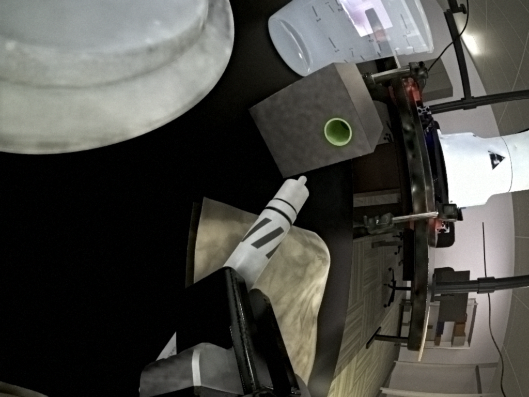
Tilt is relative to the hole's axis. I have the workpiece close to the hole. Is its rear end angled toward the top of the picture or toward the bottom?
Bottom
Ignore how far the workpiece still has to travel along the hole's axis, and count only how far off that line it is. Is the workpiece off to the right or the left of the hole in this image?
The left
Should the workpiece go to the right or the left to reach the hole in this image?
The right
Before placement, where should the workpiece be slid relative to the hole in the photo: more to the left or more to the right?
It should be slid more to the right.
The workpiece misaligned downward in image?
Yes
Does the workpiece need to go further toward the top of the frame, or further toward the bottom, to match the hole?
Further toward the top
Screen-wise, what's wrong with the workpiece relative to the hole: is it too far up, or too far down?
It's too far down on the screen.
